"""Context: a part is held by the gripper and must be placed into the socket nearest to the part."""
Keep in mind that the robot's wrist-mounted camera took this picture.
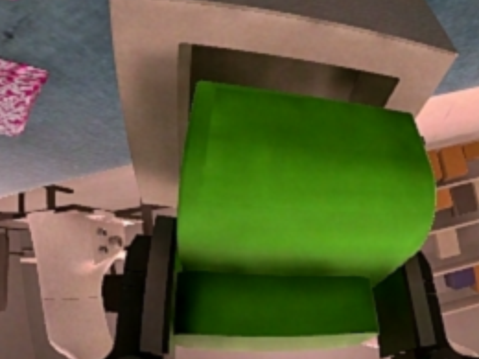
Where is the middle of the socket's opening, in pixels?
(272, 135)
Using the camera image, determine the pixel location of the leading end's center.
(287, 166)
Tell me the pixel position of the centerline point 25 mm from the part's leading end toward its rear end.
(291, 236)
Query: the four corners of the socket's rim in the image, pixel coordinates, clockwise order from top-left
(178, 42), (401, 78), (332, 193), (179, 179)
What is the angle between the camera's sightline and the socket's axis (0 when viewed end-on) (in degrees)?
50
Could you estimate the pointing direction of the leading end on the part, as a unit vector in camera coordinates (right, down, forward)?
[-0.10, -0.75, 0.65]
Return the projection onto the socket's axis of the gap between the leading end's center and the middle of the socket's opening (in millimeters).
10
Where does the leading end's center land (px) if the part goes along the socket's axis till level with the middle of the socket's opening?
(286, 142)
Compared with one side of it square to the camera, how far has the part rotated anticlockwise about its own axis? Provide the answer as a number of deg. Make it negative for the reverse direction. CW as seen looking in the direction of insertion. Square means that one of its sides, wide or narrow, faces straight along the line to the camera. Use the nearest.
-15
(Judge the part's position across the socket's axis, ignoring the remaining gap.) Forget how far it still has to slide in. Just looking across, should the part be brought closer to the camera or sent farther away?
closer
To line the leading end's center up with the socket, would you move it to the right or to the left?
Left
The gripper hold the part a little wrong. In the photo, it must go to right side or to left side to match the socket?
Left side
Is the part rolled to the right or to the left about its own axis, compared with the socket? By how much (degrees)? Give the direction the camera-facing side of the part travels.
1 degree right
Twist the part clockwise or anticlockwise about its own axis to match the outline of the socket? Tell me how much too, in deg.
1 degree anticlockwise
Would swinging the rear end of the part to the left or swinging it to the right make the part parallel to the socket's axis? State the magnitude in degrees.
0 degrees
